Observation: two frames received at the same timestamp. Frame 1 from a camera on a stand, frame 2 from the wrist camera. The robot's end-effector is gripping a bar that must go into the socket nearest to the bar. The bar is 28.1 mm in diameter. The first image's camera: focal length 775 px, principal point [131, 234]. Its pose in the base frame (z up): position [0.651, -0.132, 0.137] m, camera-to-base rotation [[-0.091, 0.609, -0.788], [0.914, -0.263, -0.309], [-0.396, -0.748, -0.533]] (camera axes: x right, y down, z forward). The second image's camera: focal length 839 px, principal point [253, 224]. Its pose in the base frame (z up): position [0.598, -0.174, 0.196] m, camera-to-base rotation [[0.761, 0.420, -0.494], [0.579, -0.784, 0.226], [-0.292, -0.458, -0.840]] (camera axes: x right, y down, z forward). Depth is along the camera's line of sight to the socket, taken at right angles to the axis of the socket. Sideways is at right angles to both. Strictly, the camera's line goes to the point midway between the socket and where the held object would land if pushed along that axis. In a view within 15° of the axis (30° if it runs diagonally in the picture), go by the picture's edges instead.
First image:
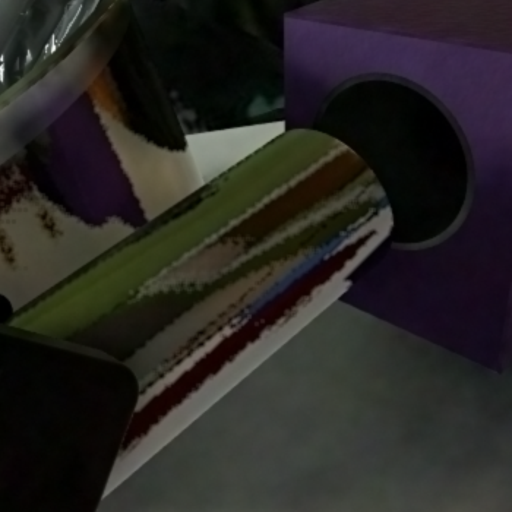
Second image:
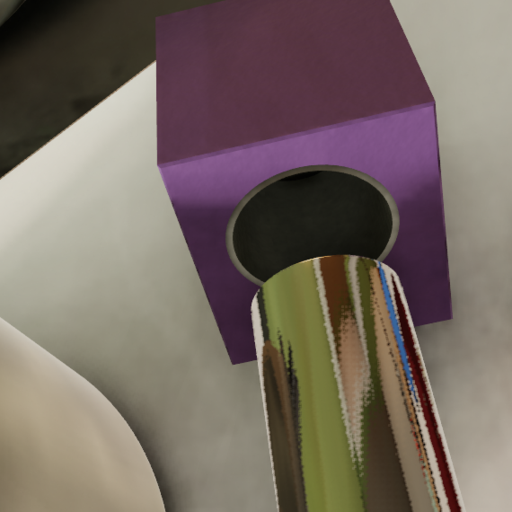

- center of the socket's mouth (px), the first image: [385, 164]
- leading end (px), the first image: [324, 200]
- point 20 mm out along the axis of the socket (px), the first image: [317, 203]
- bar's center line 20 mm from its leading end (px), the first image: [247, 259]
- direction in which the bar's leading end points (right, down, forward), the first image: [0.75, -0.50, 0.45]
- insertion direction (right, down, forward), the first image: [0.76, -0.38, 0.52]
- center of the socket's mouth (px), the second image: [312, 234]
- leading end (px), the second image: [326, 301]
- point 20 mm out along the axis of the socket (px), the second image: [328, 308]
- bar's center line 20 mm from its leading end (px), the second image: [346, 398]
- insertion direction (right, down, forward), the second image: [-0.09, -0.66, 0.74]
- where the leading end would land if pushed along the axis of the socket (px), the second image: [312, 235]
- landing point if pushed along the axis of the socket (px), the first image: [385, 166]

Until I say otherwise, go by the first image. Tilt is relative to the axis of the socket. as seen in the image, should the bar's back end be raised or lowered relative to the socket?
it should be raised.

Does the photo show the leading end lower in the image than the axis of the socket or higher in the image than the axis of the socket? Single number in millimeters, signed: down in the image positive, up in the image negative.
0

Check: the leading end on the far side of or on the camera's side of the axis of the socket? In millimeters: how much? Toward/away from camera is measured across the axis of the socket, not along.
0 mm

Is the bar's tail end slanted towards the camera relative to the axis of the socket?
no
